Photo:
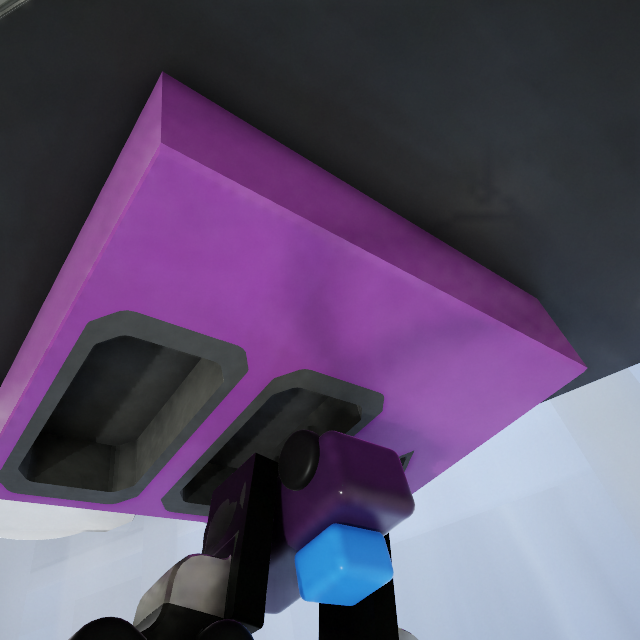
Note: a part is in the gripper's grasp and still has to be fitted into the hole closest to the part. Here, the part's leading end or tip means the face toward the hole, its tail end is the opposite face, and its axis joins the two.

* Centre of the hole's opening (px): (267,456)
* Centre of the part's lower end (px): (293,484)
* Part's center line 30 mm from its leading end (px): (313,600)
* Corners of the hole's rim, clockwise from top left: (284,382), (372,409), (256,511), (171,500)
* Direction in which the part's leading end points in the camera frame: [-0.19, -0.65, 0.74]
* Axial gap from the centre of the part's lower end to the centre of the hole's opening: 9.5 mm
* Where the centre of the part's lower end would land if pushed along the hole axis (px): (288,453)
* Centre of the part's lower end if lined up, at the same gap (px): (272,488)

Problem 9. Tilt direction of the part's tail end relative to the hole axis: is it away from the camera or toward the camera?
Toward

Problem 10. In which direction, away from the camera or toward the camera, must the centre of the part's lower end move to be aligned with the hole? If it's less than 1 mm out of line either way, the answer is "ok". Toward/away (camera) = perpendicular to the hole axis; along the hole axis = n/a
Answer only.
ok

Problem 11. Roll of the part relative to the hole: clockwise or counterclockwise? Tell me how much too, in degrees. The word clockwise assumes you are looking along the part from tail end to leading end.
Clockwise, 1°

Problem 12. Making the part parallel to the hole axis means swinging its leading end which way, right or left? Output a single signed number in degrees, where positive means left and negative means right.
+1

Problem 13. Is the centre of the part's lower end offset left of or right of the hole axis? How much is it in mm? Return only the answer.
Right, 5.7 mm

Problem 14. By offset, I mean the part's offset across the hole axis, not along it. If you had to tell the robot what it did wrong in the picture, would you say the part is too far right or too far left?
I'd say it's too far right.
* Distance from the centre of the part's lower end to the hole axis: 5.7 mm
